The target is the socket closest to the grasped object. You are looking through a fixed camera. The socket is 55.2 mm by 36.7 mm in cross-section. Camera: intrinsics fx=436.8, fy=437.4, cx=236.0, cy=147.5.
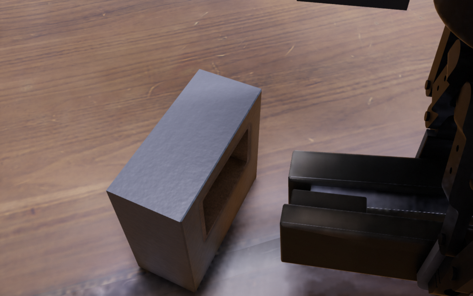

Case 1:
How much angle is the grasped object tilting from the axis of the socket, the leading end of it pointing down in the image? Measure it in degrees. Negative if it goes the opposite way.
15
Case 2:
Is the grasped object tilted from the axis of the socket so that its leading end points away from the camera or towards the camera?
Towards
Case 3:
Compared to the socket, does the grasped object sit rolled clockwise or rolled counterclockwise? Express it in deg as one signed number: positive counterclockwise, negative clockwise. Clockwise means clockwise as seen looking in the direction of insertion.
-5
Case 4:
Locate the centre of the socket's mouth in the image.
(227, 180)
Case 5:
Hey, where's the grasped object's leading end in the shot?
(286, 202)
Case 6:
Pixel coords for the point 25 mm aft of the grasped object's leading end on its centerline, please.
(334, 208)
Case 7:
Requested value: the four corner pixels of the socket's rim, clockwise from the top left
(248, 124), (247, 163), (206, 236), (202, 201)
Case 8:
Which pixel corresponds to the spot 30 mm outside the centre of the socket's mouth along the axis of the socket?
(277, 199)
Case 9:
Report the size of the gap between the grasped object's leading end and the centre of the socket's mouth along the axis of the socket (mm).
35.5
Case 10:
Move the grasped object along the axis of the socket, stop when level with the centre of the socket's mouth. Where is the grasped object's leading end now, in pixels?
(227, 179)
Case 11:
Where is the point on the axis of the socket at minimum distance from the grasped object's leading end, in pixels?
(286, 203)
